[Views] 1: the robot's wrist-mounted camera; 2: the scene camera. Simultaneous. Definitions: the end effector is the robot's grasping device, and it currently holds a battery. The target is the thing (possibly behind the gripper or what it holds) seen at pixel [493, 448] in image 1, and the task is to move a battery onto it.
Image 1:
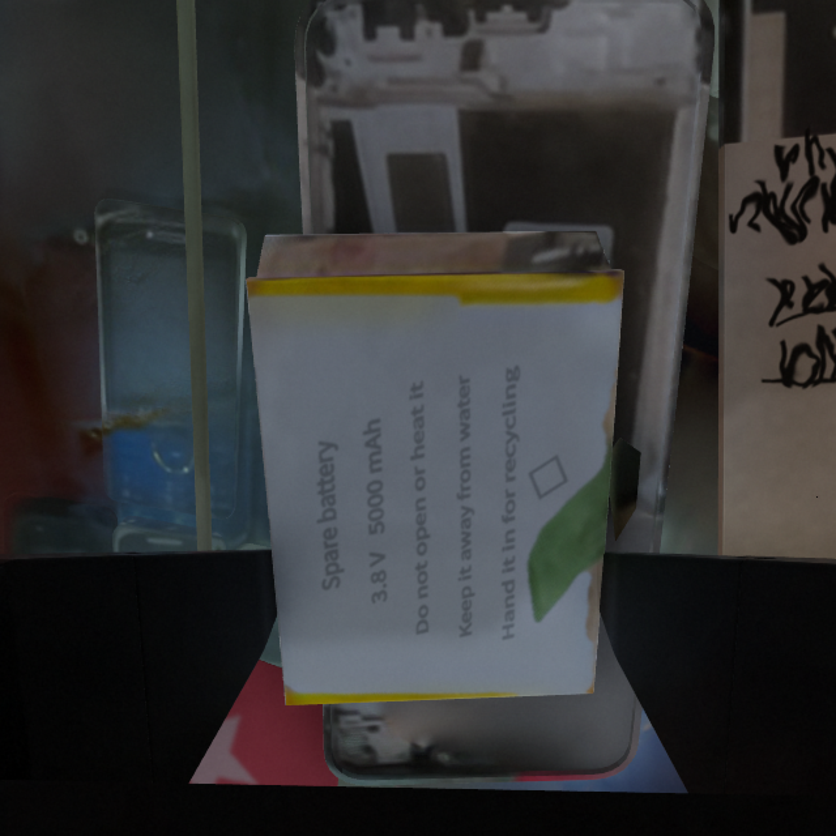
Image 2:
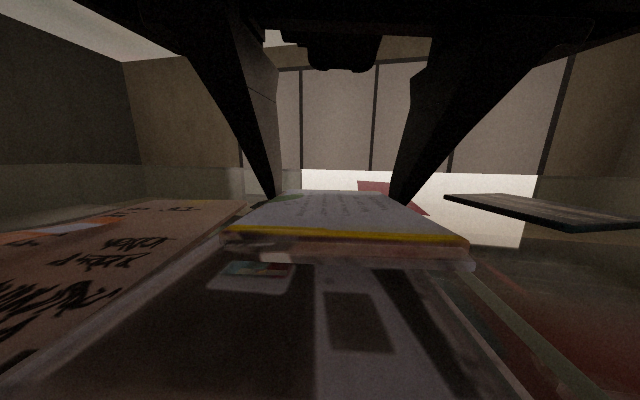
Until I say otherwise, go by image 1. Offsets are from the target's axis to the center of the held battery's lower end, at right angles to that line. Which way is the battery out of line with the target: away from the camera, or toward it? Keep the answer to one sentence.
It is out of line away from the camera.

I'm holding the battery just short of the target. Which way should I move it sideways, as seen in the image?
Right.

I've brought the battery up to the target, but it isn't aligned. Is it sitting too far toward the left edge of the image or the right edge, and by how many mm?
The left edge, 11 mm

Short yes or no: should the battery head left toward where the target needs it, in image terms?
No

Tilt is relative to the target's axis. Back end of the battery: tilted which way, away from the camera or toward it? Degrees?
Away from the camera, 2°
